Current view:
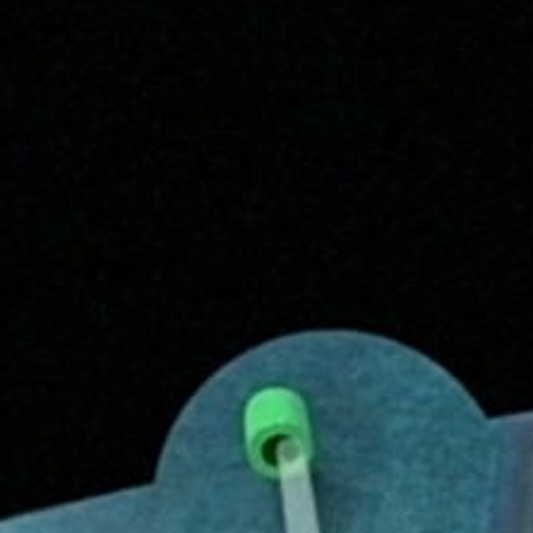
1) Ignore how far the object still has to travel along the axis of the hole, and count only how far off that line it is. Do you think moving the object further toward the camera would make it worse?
Yes
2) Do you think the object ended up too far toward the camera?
Yes
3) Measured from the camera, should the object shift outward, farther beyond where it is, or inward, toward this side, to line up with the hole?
Outward
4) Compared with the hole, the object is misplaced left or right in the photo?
Right
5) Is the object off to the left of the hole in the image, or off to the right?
It's off to the right.
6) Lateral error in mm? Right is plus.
4 mm
